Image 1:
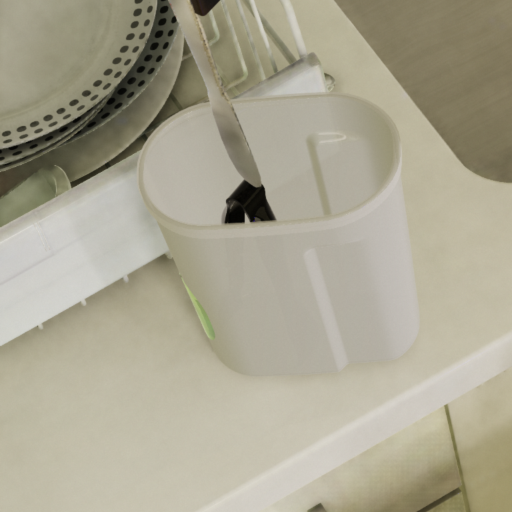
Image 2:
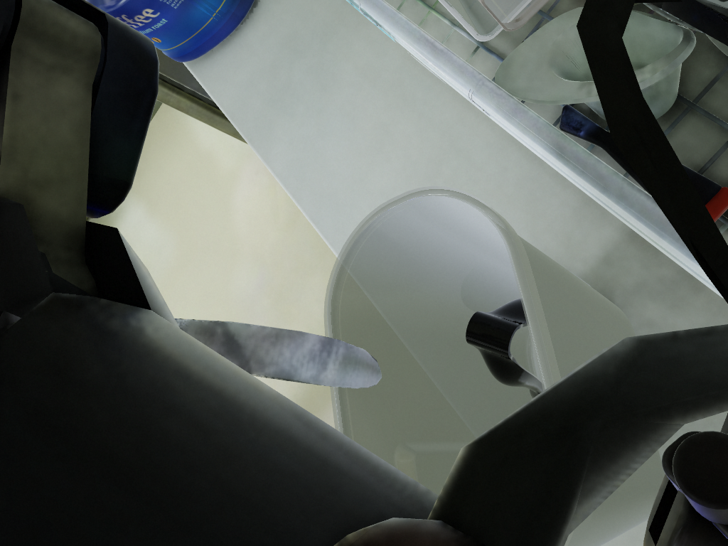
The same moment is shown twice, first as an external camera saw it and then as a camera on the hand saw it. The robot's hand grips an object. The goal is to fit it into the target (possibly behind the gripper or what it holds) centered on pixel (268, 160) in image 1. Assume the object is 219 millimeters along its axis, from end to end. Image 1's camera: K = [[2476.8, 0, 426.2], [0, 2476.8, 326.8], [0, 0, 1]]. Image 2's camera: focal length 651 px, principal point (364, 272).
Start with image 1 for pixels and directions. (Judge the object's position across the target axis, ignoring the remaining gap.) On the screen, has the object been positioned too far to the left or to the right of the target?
It has been positioned too far to the left.

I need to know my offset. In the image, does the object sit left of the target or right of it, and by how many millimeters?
Left of it, 11.8 mm

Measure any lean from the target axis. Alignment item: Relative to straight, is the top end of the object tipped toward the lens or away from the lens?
The top end is tipped 4° toward the lens.

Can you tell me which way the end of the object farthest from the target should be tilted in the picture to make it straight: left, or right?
Right

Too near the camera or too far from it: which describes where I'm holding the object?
Too near the camera.

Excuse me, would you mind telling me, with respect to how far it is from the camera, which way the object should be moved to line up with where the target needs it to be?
Farther from the camera

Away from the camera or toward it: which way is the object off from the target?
toward
